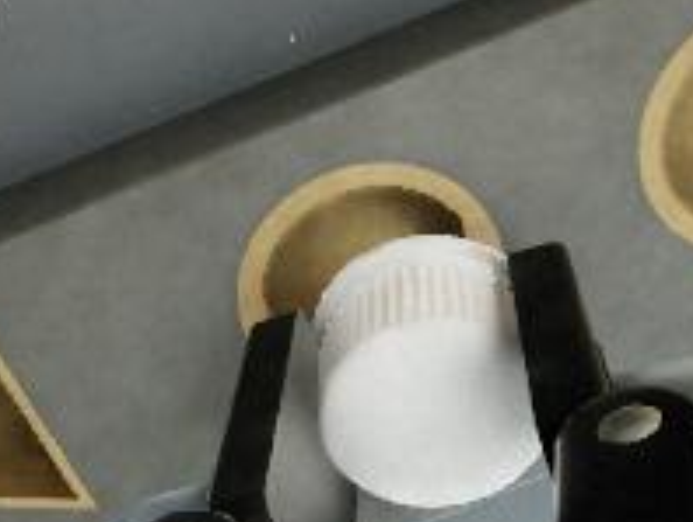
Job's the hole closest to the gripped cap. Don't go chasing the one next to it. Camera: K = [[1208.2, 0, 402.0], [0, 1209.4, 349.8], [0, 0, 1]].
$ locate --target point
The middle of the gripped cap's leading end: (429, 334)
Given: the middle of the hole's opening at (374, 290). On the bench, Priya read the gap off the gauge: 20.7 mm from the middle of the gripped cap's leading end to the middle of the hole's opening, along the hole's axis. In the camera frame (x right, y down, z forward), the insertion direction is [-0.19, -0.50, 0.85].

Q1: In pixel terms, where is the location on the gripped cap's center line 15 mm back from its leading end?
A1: (435, 415)
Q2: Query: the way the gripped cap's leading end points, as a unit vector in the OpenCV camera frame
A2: [-0.03, -0.59, 0.81]
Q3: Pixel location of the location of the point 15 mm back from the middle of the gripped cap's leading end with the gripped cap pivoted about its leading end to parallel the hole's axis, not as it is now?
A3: (459, 402)
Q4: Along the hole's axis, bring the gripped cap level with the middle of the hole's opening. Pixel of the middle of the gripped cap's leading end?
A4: (395, 257)
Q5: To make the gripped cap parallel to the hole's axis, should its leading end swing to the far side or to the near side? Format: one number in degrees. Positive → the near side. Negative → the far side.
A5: -2
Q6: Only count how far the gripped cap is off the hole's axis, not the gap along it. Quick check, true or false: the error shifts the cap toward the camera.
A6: True
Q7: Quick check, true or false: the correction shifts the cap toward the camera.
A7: False
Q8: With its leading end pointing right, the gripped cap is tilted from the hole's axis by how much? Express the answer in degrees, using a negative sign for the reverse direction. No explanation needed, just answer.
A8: +11
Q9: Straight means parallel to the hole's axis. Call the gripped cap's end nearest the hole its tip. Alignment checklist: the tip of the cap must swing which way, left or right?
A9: left
